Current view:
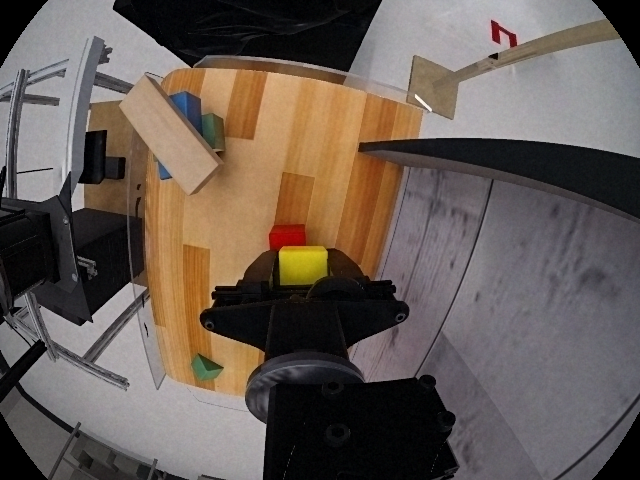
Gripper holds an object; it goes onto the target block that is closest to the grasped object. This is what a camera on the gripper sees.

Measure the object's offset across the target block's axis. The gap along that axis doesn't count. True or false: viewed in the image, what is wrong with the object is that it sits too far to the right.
True

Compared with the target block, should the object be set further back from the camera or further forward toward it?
Further forward

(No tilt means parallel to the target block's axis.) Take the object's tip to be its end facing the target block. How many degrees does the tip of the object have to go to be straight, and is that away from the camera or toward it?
14°, toward the camera

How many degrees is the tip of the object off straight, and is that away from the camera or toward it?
14°, away from the camera
